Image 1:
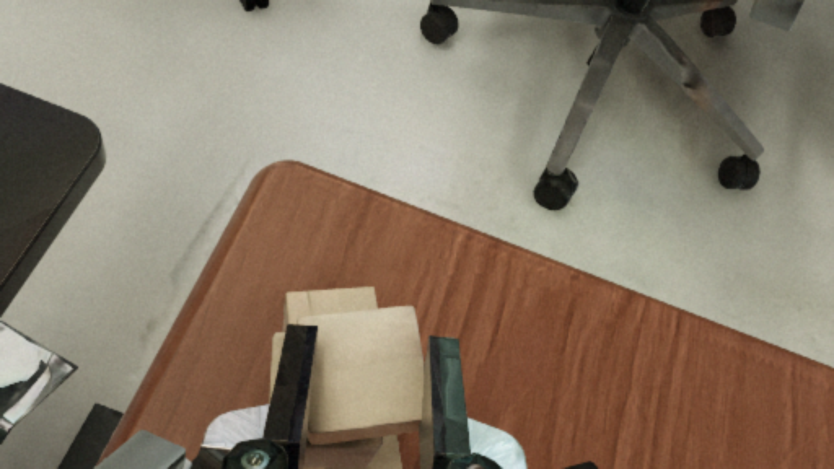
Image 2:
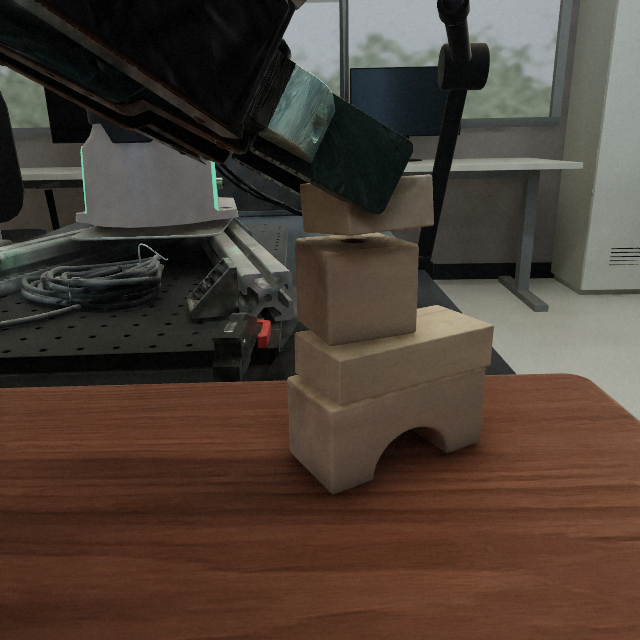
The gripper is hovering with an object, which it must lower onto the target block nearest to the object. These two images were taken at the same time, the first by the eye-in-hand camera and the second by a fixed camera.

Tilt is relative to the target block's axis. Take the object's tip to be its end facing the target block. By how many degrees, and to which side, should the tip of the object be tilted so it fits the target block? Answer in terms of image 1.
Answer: 4° to the left
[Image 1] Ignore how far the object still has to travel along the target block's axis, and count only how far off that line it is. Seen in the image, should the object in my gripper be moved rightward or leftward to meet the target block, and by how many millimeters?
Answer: Leftward, 7.6 mm
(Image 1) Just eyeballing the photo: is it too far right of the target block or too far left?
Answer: It's too far right.
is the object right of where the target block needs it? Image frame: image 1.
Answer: yes
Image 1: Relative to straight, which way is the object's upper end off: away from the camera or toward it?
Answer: Its upper end is off toward the camera.
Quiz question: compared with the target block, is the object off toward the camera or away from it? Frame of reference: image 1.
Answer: Away from it
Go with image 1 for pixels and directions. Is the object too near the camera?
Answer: No
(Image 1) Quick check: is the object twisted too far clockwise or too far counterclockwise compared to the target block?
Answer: counterclockwise
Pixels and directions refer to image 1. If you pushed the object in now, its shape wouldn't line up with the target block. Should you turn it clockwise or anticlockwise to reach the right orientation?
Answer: Turn it clockwise.
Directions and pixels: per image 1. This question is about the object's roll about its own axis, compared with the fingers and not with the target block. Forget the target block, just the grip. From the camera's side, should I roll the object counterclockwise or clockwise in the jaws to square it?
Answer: clockwise
